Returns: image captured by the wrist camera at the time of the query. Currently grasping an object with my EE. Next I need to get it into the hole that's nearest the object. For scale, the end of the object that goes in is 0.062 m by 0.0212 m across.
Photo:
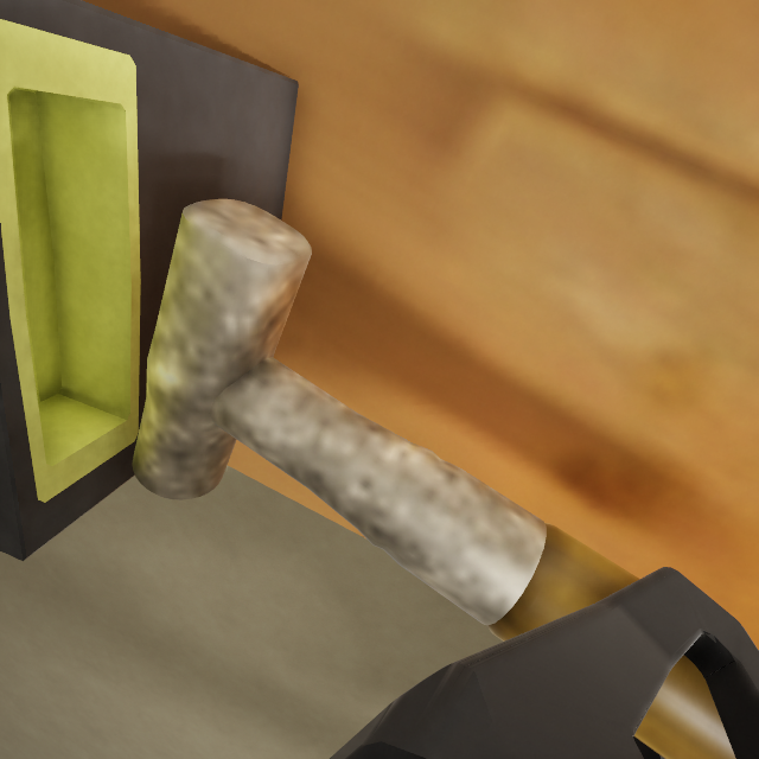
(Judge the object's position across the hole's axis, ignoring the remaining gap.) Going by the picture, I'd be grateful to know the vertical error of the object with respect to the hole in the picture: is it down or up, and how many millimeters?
Down, 2 mm
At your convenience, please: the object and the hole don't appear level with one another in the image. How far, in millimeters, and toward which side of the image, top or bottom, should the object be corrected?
Toward the top, 2 mm
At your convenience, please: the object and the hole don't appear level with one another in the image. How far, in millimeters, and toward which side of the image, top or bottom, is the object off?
Toward the bottom, 2 mm
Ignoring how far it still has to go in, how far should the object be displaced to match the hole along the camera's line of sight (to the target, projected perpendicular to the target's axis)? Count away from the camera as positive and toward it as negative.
-14 mm
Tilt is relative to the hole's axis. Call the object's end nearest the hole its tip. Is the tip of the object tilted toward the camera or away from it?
toward
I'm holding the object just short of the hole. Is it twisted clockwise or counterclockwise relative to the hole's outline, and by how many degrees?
Counterclockwise, 3 degrees.
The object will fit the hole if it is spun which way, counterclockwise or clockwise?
clockwise
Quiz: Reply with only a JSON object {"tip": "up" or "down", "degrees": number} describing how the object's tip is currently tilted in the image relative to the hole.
{"tip": "up", "degrees": 14}
